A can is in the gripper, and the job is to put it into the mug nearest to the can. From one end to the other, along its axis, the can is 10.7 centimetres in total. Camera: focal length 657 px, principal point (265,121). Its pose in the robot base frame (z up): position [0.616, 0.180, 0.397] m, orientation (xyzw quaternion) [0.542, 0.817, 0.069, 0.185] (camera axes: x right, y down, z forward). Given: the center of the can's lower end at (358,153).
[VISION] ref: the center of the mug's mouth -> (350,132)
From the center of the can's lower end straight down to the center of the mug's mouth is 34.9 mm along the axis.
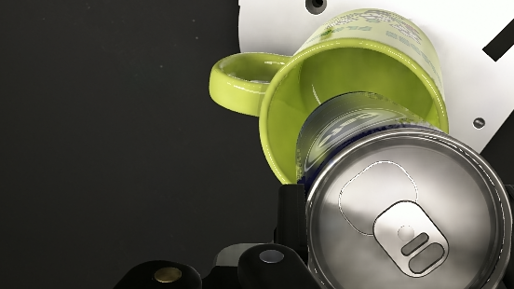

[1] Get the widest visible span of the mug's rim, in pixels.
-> 176 px
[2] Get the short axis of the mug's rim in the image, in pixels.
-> 163 px
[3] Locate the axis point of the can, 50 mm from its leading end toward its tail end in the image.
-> (375,181)
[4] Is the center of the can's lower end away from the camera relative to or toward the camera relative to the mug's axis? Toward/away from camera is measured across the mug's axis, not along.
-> toward
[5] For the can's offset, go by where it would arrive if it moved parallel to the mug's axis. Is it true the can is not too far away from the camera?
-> Yes
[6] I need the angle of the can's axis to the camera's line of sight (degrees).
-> 12°
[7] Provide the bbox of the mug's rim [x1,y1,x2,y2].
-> [265, 47, 440, 211]
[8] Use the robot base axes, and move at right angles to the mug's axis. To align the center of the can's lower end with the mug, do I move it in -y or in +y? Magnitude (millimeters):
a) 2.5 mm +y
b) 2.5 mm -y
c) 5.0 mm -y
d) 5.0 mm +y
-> c
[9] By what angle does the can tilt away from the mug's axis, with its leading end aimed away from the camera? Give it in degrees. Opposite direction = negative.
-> 14
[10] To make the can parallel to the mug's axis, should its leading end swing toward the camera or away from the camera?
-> toward
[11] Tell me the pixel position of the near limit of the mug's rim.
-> (375,49)
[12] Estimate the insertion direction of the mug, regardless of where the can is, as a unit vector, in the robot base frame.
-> [0.00, 0.00, -1.00]
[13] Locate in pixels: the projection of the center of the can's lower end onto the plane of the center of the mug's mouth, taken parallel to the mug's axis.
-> (365,125)
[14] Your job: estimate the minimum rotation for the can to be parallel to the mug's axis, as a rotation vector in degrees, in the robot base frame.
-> [6, 15, 0]
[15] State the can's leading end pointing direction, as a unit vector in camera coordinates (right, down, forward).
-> [0.03, -0.13, 0.99]
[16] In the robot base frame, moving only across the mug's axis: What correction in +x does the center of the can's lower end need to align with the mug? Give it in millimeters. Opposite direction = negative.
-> 5.9
